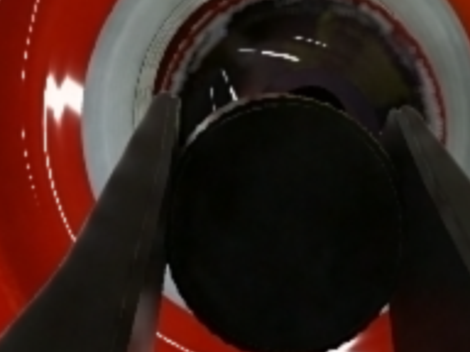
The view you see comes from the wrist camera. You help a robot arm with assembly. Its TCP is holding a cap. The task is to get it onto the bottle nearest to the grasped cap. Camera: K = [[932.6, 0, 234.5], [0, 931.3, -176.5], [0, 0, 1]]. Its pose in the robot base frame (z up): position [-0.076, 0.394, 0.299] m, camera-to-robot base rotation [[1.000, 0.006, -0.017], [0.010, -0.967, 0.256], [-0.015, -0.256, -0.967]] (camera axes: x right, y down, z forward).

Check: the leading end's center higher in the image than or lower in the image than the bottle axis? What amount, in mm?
lower, 5 mm
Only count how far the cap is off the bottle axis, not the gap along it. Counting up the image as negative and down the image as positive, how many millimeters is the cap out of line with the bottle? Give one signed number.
+5 mm
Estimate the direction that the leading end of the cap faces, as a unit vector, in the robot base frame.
[-0.05, -0.03, -1.00]
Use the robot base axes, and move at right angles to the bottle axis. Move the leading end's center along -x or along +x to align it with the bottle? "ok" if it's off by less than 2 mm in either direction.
+x
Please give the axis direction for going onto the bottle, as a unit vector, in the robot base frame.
[0.00, 0.00, -1.00]
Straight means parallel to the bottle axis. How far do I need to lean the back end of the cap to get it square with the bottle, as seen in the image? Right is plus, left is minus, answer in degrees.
-3°
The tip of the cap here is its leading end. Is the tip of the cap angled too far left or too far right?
Too far left
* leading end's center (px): (274, 202)
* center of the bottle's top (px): (312, 137)
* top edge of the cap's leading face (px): (273, 91)
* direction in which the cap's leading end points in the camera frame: [-0.03, 0.29, 0.96]
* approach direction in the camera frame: [0.02, 0.26, 0.97]
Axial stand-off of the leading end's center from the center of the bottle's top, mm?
Unclear when looking along the axis: roughly 21 to 38 mm. A side view would help.
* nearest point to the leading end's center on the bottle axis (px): (331, 157)
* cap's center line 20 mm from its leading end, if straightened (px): (279, 228)
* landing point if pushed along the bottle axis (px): (268, 172)
